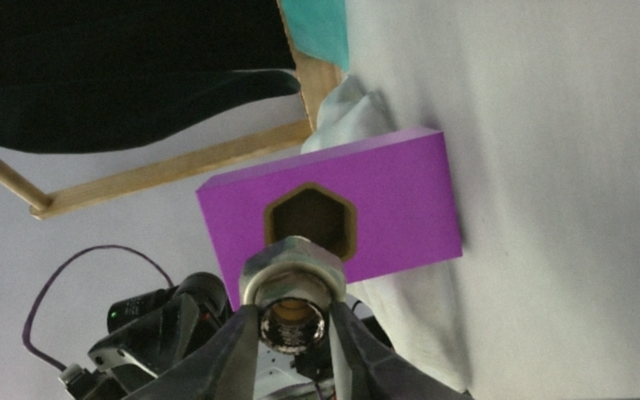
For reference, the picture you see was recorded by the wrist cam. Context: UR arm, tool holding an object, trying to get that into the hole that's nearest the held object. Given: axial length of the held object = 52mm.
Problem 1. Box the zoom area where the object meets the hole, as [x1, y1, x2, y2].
[220, 150, 420, 350]
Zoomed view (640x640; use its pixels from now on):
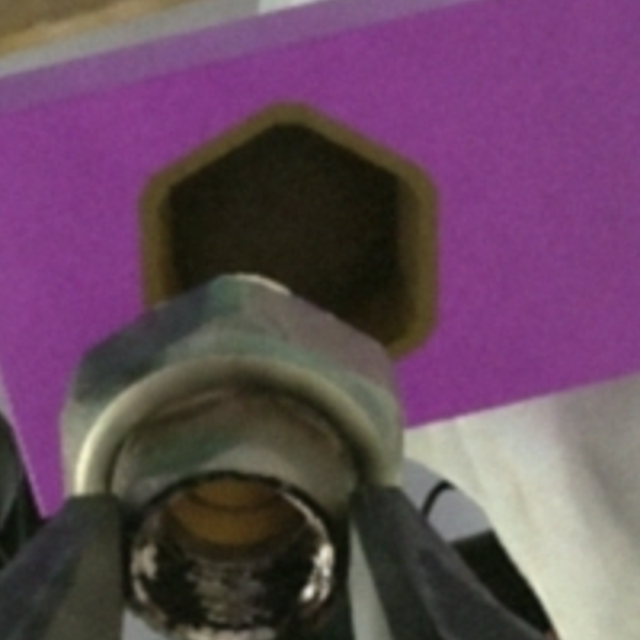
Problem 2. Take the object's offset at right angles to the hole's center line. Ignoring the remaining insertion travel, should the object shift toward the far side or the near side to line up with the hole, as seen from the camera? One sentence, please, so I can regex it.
It should shift toward the near side.
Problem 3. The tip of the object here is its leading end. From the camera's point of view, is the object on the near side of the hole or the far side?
The far side.
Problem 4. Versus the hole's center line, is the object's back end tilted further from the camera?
yes
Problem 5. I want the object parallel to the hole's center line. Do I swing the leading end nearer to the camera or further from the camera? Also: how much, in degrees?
7.5° further
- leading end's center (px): [240, 332]
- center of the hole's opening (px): [290, 262]
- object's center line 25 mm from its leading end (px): [237, 428]
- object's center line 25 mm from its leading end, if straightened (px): [239, 404]
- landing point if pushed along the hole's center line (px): [240, 272]
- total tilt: 7.6°
